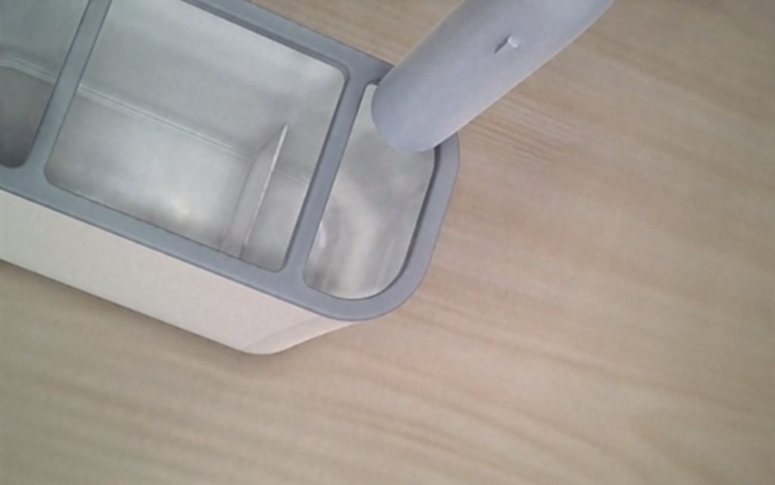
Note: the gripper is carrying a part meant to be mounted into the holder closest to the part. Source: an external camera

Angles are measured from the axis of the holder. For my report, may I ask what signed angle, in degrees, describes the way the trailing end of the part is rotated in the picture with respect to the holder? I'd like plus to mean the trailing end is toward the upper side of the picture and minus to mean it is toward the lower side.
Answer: -2°
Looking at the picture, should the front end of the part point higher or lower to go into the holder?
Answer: lower
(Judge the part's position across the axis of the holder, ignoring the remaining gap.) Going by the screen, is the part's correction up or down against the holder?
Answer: The correction is down on the screen.
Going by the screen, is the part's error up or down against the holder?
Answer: The error is up on the screen.
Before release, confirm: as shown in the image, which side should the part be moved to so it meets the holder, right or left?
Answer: Left
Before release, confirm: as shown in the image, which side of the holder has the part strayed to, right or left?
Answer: Right
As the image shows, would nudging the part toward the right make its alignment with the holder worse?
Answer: Yes
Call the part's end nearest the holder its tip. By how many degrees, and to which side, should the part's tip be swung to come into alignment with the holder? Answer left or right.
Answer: 5 degrees, left
